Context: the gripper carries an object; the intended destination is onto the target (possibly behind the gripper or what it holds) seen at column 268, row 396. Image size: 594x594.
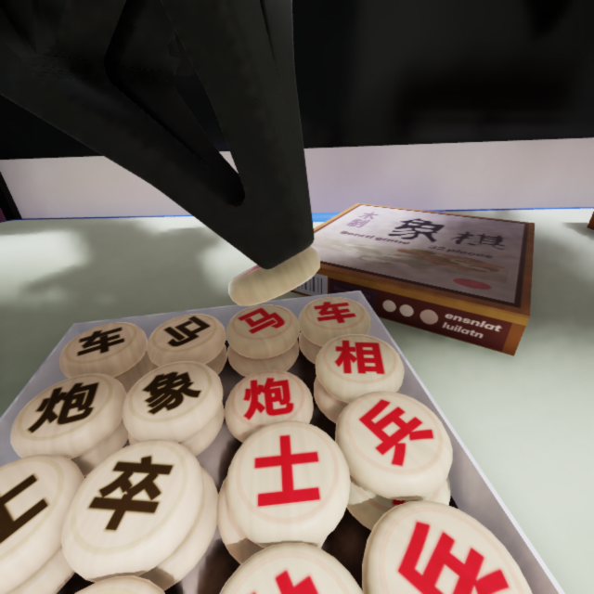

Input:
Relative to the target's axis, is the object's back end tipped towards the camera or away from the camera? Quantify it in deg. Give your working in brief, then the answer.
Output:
If it were straight, the object would be seen about 61° from end-on
It's seen about 81° from end-on
Its back end leans 81 - 61 = 20° away from the camera, so its lower end points towards the camera
Answer: away, 20°
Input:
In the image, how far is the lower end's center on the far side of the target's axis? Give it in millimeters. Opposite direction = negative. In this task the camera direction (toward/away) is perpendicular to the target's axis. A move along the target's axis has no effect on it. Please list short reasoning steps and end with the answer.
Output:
Lower end at (280, 288), target at (268, 396)
Gap along the axis ≈ 30.8 mm
Pushed straight on, it lands at (286, 370)
Its miss has a component of 23.8 px away from the camera
Scale that way ≈ 2.34 px/mm
Offset = 23.8 / 2.34 = 10.2 mm
Answer: 10.2
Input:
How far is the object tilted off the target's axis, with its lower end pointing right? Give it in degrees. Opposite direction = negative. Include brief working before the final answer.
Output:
Lower end at (280, 288)
10 mm back along its center line: (265, 255)
If it were straight, that would be at (278, 255)
The difference has a component of 12.7 px left
At about 3.74 px/mm, that's 12.7 / 3.74 = 3.4 mm
Its back end leans asin(3.4 / 10) = 20° that way, so its lower end points right
Answer: 20
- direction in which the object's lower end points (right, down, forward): [0.41, 0.89, 0.20]
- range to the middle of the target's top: 10.1 cm
